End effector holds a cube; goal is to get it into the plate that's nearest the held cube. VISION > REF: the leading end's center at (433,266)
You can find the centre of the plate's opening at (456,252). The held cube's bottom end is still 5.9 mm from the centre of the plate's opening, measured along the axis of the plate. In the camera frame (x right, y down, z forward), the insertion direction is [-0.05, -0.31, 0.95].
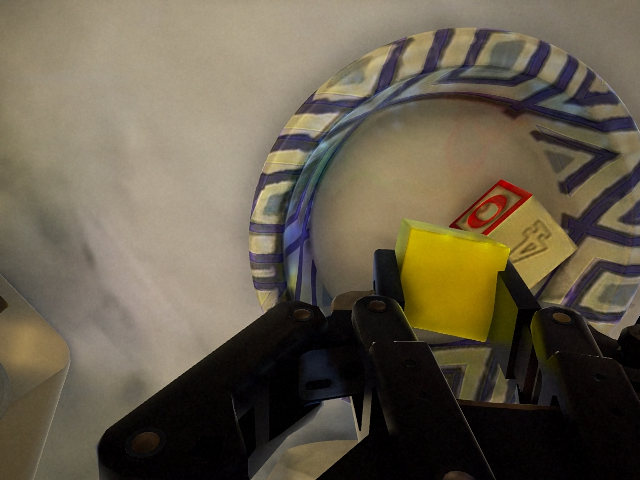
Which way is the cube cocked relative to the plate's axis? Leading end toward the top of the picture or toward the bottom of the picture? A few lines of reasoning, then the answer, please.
Leading end at (433,266)
20 mm back along its center line: (443,279)
If it were straight, that would be at (450,289)
The difference has a component of 9.5 px toward the top of the picture
At about 2.92 px/mm, that's 9.5 / 2.92 = 3.3 mm
Its tail end leans asin(3.3 / 20) = 9° that way, so its leading end points toward the bottom of the picture
Answer: down
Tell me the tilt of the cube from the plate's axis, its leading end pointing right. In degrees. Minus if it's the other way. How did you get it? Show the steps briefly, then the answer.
Leading end at (433,266)
20 mm back along its center line: (443,279)
If it were straight, that would be at (450,289)
The difference has a component of 7.1 px left
At about 3.11 px/mm, that's 7.1 / 3.11 = 2.3 mm
Its tail end leans asin(2.3 / 20) = 7° that way, so its leading end points right
Answer: +7
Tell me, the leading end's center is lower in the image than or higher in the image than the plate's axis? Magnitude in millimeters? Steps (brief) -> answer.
Leading end at (433,266), plate at (456,252)
Gap along the axis ≈ 5.9 mm
Pushed straight in, it lands at (429,260)
Its miss has a component of 8.5 px toward the bottom of the picture
Scale that way ≈ 2.58 px/mm
Offset = 8.5 / 2.58 = 3.3 mm
Answer: lower, 3.3 mm
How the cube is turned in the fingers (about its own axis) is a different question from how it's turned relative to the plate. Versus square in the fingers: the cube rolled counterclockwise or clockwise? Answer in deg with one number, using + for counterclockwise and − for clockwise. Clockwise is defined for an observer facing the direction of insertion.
-9
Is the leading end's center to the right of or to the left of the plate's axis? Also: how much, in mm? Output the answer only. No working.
left, 9.8 mm
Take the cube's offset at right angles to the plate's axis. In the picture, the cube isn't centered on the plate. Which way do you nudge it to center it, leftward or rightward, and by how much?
Rightward, 9.8 mm
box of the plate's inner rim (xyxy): [283, 68, 626, 400]
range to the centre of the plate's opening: 19.2 cm
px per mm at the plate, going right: 2.7
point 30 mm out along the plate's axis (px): (486,284)
